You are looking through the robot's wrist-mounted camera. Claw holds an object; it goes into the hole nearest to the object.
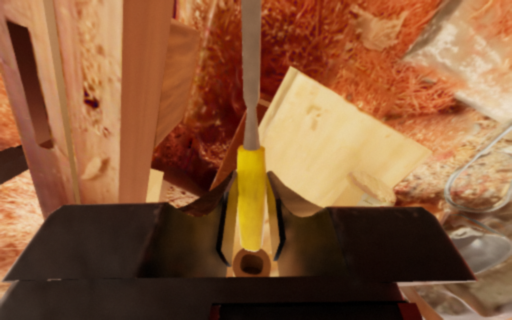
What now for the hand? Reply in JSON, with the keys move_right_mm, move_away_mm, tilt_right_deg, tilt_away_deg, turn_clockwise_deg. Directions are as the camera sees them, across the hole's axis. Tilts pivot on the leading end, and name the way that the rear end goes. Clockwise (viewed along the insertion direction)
{"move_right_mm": 0.2, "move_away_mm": -2.4, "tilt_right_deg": 0, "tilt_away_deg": -5, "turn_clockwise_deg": 0}
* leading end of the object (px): (251,245)
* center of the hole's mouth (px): (251,264)
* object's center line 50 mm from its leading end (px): (251,210)
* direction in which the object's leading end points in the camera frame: [-0.01, 0.88, 0.48]
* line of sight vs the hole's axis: 26°
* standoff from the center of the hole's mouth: 33 mm
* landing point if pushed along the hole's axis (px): (251,261)
